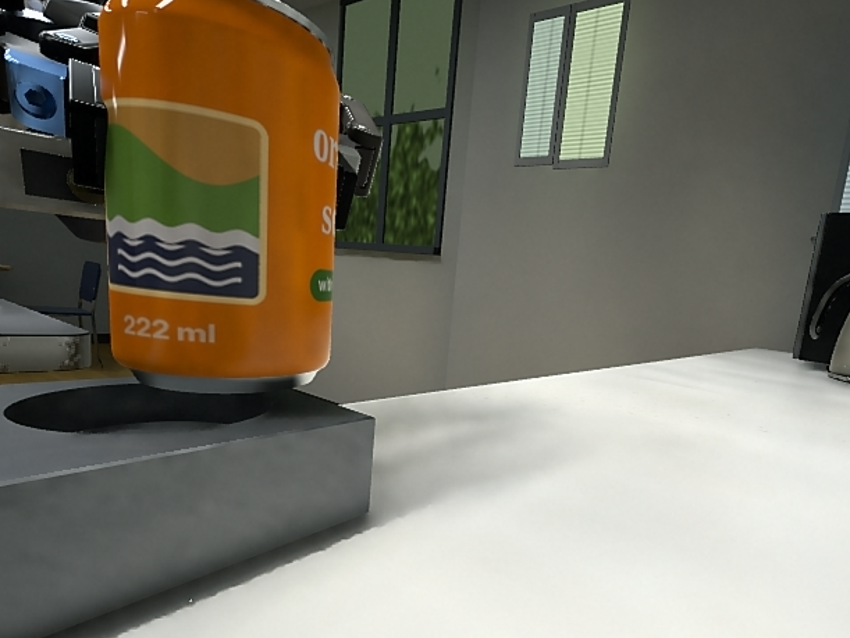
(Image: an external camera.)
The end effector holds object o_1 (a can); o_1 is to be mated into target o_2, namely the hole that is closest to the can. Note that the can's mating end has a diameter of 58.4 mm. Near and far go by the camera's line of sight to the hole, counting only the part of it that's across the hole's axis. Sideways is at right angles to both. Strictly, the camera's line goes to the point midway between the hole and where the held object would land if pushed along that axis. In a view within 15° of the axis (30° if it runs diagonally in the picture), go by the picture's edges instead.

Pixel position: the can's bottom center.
(231, 377)
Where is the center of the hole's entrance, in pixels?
(155, 404)
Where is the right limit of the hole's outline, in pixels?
(271, 401)
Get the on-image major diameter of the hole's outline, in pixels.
269
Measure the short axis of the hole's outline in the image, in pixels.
50
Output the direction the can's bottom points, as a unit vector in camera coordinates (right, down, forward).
[-0.11, 0.98, 0.17]
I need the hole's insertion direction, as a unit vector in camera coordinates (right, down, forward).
[-0.12, 0.98, 0.16]
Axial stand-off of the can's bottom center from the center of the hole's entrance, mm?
6 mm
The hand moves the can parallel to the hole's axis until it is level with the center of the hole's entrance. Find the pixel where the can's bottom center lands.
(231, 395)
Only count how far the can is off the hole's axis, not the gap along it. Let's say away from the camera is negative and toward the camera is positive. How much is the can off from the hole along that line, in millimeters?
-10 mm
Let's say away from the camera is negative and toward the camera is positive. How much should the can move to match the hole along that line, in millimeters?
+10 mm
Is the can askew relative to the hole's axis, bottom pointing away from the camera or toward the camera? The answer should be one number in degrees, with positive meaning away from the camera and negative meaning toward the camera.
1
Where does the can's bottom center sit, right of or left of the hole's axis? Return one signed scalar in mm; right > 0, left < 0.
19
